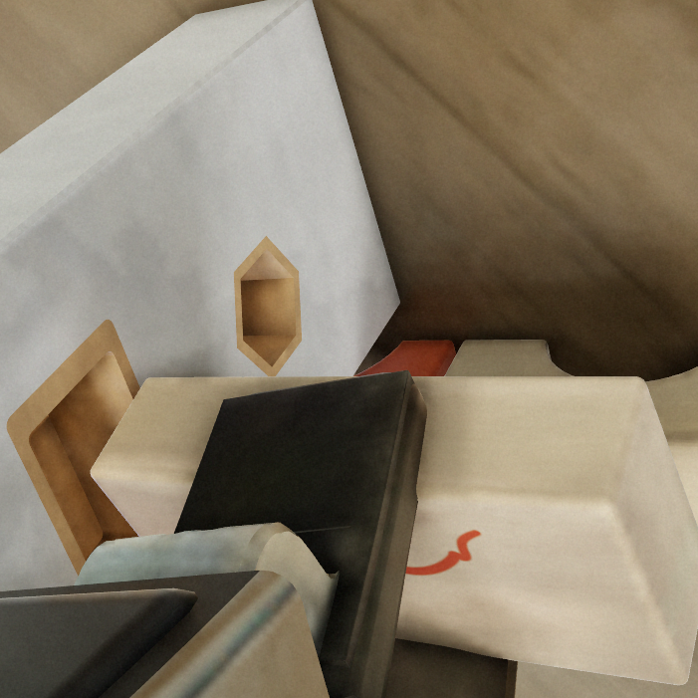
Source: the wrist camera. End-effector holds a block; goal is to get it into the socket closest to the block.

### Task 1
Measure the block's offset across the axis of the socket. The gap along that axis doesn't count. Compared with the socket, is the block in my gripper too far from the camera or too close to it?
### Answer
It's too far from the camera.
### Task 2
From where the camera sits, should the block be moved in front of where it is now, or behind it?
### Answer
in front
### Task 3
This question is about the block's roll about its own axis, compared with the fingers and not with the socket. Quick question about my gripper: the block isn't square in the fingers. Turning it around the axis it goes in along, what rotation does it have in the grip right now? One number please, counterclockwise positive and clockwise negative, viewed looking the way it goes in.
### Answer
3°
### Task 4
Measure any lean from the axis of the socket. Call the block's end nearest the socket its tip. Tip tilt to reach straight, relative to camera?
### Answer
4° toward the camera.
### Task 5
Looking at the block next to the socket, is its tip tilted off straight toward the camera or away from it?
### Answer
Its tip is tilted off away from the camera.
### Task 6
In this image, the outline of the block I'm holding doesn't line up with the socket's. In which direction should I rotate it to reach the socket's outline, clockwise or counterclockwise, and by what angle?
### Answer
Clockwise, 12°.
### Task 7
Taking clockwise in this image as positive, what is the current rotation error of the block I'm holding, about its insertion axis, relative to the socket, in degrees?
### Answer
-12°
